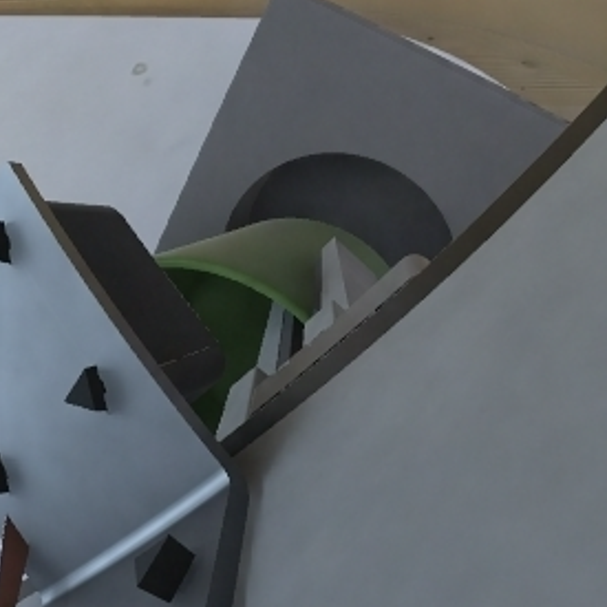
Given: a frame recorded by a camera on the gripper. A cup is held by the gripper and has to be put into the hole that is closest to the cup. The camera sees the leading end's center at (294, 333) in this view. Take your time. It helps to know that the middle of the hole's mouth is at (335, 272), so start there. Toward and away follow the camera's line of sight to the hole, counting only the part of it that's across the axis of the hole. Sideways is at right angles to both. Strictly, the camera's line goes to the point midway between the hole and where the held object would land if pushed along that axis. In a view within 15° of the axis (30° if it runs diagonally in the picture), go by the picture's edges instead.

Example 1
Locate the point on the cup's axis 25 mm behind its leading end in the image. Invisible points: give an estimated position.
(273, 355)

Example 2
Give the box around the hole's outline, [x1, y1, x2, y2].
[221, 152, 458, 380]

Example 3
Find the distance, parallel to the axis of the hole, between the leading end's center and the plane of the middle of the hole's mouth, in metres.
0.0082 m

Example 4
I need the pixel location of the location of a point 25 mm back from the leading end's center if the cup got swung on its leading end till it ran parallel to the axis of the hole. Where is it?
(273, 366)

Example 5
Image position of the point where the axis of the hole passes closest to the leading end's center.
(330, 280)

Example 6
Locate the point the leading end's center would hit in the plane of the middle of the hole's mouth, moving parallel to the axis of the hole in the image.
(300, 324)

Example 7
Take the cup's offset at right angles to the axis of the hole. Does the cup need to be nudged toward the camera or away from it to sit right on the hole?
Toward it

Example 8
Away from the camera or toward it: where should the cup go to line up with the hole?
Toward it

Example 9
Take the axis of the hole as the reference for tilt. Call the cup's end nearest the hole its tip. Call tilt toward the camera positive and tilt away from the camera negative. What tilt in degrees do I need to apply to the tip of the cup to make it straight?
+7.0°
